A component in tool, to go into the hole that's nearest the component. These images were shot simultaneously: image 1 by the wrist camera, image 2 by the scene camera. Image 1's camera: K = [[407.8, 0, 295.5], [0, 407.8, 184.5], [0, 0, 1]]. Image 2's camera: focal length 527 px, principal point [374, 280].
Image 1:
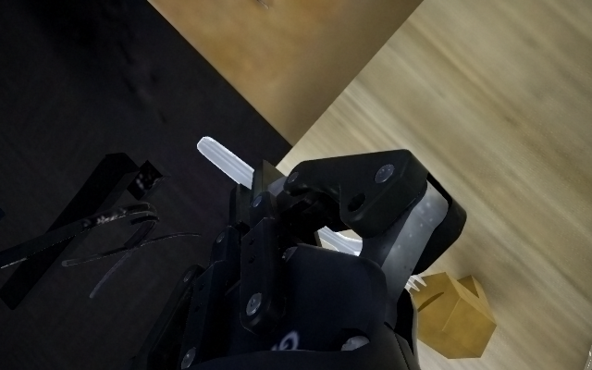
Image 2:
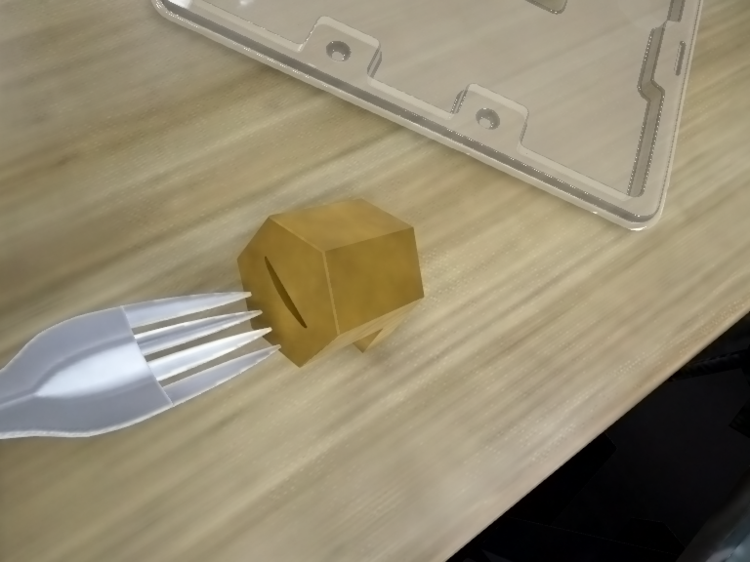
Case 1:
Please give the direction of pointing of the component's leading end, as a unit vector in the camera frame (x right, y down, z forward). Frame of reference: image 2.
[0.61, -0.19, 0.77]

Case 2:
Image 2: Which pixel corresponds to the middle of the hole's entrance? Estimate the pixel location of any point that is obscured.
[283, 293]

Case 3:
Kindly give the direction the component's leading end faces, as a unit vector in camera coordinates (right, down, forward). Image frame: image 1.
[0.72, 0.53, 0.45]

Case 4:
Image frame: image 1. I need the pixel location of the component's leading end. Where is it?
[415, 293]

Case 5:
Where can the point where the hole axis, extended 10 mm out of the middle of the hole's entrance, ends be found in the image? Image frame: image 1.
[417, 294]

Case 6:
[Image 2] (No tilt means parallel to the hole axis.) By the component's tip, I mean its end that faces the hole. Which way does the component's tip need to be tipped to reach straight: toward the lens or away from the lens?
Toward the lens, by 3°.

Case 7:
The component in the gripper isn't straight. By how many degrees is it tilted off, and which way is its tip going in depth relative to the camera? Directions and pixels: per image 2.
3°, tip away from the camera

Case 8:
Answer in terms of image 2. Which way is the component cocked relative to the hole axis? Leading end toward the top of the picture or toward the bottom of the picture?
Down

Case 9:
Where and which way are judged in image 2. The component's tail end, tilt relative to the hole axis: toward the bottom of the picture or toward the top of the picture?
Up

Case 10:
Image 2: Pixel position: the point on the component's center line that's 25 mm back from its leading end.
[187, 345]

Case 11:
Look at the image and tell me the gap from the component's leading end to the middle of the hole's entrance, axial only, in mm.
3.8 mm

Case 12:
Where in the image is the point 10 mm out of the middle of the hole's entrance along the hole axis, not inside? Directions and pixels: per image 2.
[253, 303]

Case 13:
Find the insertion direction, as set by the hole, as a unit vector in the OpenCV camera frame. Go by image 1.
[0.73, 0.56, 0.39]

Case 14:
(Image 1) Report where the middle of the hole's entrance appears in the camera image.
[427, 302]

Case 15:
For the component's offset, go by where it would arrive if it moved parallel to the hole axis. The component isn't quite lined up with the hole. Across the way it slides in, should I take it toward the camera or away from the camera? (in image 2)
toward

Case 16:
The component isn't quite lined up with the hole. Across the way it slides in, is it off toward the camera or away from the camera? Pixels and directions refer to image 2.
away

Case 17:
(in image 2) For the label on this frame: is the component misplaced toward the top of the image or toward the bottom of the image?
Bottom

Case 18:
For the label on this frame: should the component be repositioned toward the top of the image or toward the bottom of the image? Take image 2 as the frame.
Top

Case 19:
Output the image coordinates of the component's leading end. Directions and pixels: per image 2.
[266, 319]

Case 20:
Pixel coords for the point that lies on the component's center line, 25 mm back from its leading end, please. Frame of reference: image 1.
[391, 276]

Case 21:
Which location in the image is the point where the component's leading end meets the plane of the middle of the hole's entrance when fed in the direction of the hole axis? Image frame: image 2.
[277, 315]

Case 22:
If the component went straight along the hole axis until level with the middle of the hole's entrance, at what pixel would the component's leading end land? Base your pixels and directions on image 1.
[419, 296]
